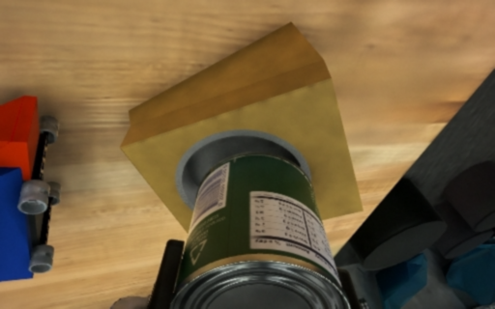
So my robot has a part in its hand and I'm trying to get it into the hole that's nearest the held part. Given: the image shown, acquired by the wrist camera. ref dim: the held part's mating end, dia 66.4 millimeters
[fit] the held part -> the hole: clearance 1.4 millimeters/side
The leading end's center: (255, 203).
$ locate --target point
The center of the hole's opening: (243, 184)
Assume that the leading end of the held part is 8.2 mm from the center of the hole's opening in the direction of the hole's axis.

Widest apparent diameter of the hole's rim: 122 px
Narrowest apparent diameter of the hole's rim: 88 px
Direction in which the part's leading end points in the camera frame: [0.00, -0.47, 0.88]
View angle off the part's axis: 36.3°
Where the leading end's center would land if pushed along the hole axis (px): (255, 192)
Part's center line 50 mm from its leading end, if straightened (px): (256, 287)
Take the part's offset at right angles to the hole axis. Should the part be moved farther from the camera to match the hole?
No
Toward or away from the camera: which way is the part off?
Away from the camera
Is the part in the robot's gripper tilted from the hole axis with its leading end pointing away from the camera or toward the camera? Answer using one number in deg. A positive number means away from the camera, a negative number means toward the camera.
11.3
